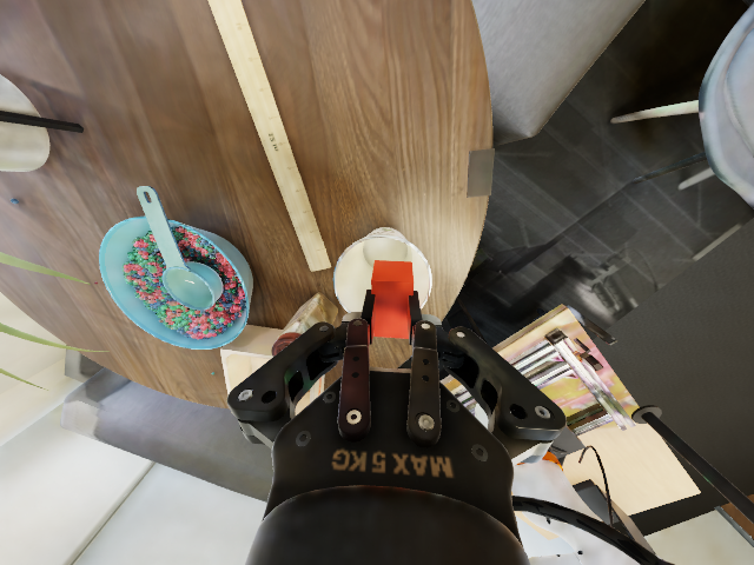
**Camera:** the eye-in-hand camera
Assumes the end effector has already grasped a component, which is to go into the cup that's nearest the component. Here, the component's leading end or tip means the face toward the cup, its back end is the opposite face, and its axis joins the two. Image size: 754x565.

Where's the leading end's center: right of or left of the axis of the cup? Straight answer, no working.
right
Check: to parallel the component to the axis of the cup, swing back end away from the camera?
no
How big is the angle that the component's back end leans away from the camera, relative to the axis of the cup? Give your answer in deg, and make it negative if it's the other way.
11
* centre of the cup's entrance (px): (382, 284)
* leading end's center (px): (392, 289)
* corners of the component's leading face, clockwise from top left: (374, 259), (412, 260), (408, 315), (376, 313)
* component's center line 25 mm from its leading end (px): (392, 309)
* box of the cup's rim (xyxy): [336, 238, 429, 323]
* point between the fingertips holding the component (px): (392, 300)
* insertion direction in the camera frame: [0.06, -0.40, 0.91]
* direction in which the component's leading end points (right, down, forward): [0.07, -0.57, 0.82]
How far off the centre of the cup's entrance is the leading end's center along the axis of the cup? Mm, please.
Can't tell exactly from this far: about 0 to 17 mm. A closer look would settle it.
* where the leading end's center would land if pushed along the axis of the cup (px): (392, 285)
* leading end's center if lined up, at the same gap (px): (381, 288)
